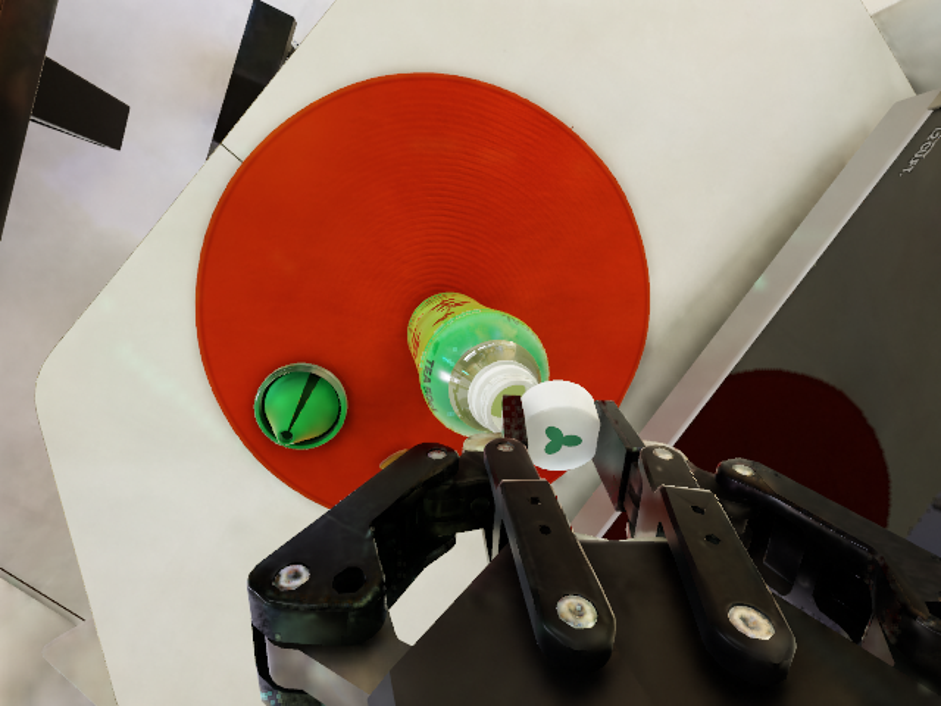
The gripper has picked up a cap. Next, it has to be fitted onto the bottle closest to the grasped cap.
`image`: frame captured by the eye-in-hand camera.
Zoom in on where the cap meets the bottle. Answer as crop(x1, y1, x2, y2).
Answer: crop(440, 320, 630, 510)
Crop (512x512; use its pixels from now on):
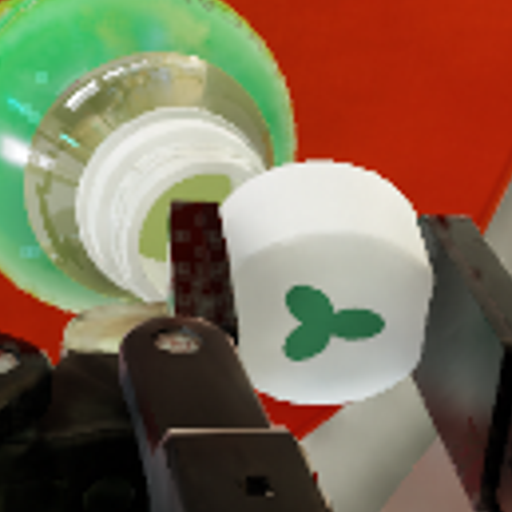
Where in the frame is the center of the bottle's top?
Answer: [206, 241]
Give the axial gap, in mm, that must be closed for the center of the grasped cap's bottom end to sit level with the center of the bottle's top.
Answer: 13.3 mm
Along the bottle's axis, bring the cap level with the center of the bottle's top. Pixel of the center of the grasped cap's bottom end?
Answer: [279, 219]
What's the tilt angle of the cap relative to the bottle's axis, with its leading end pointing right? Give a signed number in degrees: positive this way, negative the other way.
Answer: 13
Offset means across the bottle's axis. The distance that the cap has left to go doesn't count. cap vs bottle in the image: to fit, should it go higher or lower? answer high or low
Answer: low
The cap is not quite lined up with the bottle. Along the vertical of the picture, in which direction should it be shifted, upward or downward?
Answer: Downward
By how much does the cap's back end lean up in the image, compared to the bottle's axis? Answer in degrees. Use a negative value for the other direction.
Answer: -18
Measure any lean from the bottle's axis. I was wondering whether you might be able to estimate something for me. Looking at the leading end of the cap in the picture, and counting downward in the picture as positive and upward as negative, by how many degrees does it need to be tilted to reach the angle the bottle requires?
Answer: +18°
